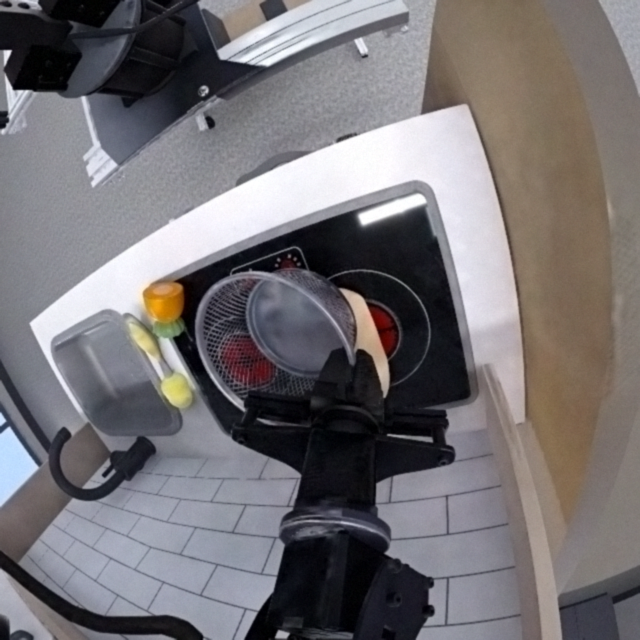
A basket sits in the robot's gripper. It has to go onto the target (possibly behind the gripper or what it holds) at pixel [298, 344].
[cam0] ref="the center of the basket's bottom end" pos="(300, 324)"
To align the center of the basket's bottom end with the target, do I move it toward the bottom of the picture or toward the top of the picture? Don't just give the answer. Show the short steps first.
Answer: Leading end at (300, 324), target at (298, 344)
Gap along the axis ≈ 32.0 mm
Pushed straight on, it lands at (311, 307)
Its miss has a component of 38.4 px toward the top of the picture
Scale that way ≈ 1.09 px/mm
Offset = 38.4 / 1.09 = 35.2 mm
=> down
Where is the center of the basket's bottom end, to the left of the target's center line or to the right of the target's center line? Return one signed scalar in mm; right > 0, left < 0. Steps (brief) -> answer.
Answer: Leading end at (300, 324), target at (298, 344)
Gap along the axis ≈ 32.0 mm
Pushed straight on, it lands at (311, 307)
Its miss has a component of 14.1 px right
Scale that way ≈ 1.17 px/mm
Offset = 14.1 / 1.17 = 12.1 mm
=> 12.1
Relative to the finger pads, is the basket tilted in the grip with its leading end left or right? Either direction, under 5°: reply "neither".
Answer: right
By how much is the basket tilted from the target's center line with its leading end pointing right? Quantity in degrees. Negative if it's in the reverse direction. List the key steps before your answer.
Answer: Leading end at (300, 324)
50 mm back along its center line: (267, 360)
If it were straight, that would be at (276, 359)
The difference has a component of 9.8 px left
At about 1.59 px/mm, that's 9.8 / 1.59 = 6.2 mm
Its tail end leans asin(6.2 / 50) = 7° that way, so its leading end points right
=> 7
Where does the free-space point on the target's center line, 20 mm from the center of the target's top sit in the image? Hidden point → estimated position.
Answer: (291, 356)
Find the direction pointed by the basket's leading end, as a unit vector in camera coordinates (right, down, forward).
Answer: [0.35, -0.43, 0.83]
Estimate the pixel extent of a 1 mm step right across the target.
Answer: 1.1
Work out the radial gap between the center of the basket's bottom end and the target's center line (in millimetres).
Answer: 37.2
